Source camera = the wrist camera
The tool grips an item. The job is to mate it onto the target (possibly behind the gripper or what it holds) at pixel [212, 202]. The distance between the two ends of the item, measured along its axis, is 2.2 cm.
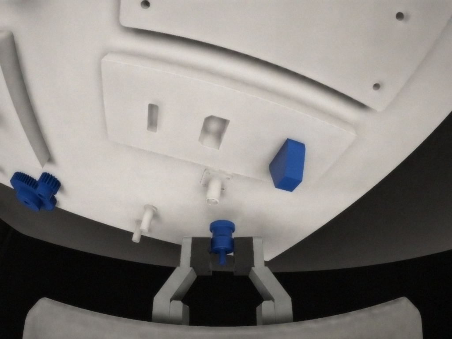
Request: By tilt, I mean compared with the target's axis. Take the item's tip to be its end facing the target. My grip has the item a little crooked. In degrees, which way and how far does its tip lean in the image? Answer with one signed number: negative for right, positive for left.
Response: 6°

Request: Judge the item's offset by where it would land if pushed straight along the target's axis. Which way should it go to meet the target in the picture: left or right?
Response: Left
